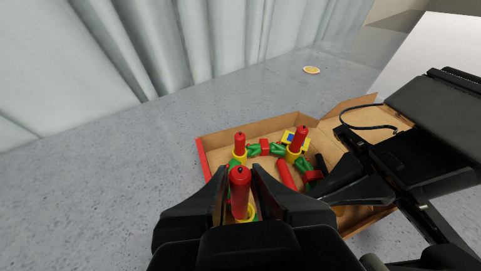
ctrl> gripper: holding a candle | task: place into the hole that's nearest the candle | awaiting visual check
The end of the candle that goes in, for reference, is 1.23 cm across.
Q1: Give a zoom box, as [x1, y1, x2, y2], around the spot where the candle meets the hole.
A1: [200, 171, 300, 271]
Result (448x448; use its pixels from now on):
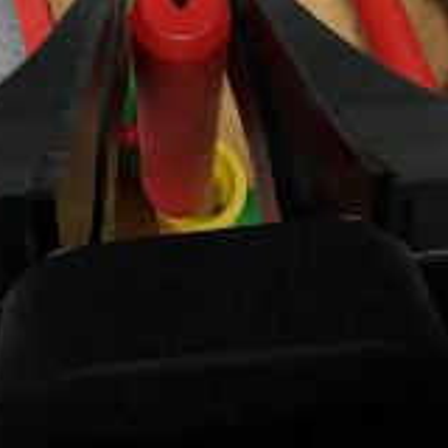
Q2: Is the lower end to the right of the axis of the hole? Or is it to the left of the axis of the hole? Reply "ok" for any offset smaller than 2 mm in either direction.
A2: Left
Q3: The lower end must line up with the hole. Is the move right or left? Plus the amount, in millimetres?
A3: 6.2 mm right
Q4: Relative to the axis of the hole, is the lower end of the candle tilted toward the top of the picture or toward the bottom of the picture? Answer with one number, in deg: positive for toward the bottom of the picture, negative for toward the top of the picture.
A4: +4
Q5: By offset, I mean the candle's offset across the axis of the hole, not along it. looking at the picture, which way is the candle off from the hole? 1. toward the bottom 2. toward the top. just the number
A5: 1
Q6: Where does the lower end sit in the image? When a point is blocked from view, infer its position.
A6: (177, 193)
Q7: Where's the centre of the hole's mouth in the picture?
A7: (200, 182)
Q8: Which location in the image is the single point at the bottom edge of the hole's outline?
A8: (201, 222)
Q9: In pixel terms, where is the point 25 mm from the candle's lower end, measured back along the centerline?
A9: (178, 148)
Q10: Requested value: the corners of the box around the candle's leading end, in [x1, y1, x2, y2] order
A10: [151, 166, 202, 221]
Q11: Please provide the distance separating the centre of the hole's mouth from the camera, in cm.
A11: 19.5 cm
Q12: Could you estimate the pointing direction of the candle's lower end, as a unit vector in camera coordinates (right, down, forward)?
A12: [-0.01, 0.73, 0.68]
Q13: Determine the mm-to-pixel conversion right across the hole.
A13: 3.8
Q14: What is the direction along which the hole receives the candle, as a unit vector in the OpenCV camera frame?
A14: [-0.01, 0.68, 0.74]
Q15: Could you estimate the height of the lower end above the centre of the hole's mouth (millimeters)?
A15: 16.6
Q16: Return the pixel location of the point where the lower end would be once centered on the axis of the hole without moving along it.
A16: (202, 161)
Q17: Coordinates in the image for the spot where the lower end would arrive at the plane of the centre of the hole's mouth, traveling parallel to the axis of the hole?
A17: (176, 211)
